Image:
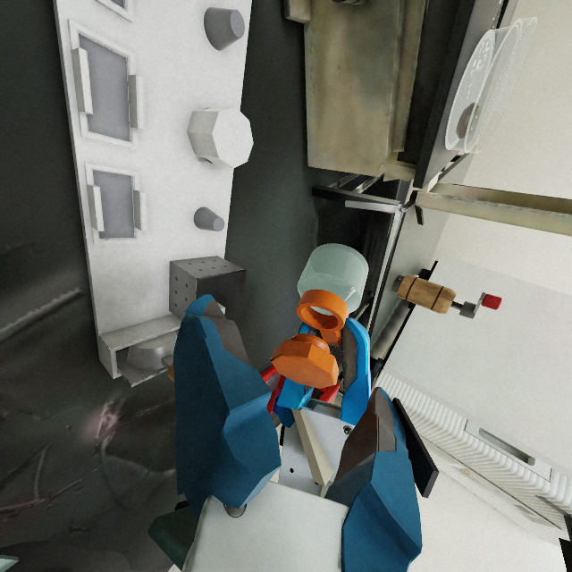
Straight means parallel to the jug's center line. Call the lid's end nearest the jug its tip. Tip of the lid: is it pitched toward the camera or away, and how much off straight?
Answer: Away, 5°
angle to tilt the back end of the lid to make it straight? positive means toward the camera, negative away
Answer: -5°
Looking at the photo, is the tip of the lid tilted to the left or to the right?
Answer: To the left.
